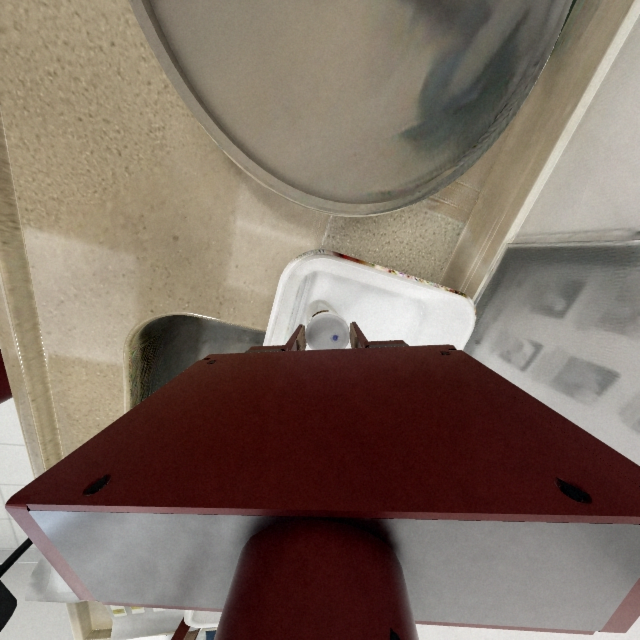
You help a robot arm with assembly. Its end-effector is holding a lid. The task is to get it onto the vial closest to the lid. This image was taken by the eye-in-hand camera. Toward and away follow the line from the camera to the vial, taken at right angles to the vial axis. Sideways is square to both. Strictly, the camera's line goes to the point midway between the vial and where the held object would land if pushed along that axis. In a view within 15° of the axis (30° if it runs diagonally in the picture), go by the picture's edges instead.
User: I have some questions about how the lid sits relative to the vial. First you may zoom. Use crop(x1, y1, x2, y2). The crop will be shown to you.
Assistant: crop(290, 290, 390, 390)
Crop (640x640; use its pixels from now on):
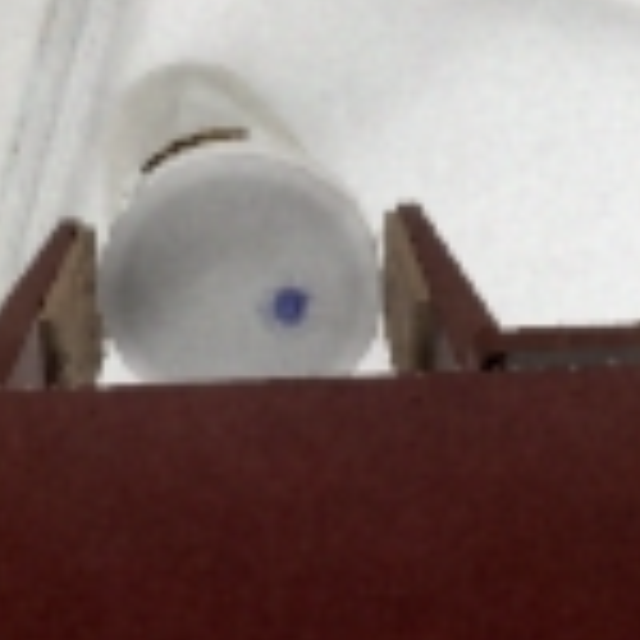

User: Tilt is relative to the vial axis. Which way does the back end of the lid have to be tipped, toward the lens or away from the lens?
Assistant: Away from the lens

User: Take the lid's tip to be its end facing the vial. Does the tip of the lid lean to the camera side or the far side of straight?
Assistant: It leans to the far side, by 9°.

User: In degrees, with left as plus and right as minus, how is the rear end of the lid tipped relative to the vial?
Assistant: +8°
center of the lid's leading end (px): [240, 274]
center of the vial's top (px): [224, 234]
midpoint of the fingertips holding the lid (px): [242, 282]
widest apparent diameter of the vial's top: 231 px
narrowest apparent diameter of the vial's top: 212 px
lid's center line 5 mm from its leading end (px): [240, 284]
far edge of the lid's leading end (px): [285, 396]
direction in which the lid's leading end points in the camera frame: [0.06, -0.25, 0.97]
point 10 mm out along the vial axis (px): [232, 256]

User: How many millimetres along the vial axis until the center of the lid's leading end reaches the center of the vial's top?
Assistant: Unclear at this size: about 14 to 35 mm. A closer look would help.
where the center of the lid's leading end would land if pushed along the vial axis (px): [224, 234]
